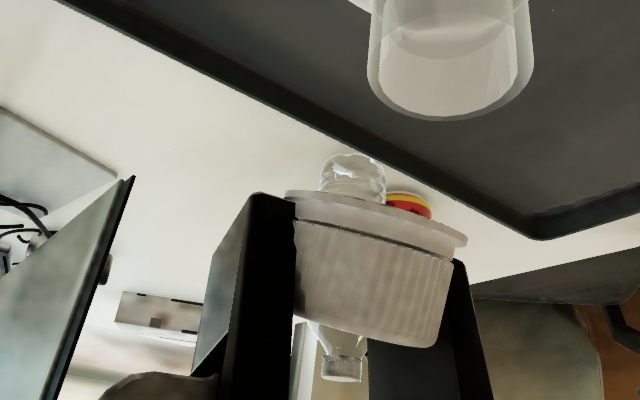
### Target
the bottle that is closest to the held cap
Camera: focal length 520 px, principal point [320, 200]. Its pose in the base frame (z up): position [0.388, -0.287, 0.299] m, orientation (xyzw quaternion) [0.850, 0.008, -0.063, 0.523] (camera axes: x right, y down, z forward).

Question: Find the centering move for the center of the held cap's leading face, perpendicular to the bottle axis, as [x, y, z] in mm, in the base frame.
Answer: [9.8, 2.0, 0.0]

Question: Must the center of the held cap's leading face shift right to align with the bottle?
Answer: yes

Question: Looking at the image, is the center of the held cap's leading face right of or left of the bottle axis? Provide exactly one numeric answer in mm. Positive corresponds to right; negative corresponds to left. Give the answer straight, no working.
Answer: -9.9

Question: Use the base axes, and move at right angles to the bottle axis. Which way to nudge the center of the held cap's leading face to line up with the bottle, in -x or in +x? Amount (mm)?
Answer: 9.8 mm +x
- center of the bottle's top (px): [445, 77]
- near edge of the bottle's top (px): [451, 25]

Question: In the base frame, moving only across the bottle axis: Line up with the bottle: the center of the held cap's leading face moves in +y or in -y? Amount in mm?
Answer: 2.0 mm +y
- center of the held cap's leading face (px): [375, 213]
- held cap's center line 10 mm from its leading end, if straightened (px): [370, 278]

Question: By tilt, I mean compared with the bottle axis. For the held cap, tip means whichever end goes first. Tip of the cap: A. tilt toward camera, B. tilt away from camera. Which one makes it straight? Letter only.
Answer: B
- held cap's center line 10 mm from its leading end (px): [358, 279]

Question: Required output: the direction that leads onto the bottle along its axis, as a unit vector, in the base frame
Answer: [0.00, 0.00, -1.00]

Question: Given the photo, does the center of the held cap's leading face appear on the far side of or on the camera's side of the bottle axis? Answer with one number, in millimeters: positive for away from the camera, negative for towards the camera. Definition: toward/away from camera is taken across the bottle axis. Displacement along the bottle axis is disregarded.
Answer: 1.3

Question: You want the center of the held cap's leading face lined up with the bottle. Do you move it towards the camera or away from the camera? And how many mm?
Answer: 1.3 mm towards
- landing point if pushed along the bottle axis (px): [385, 81]
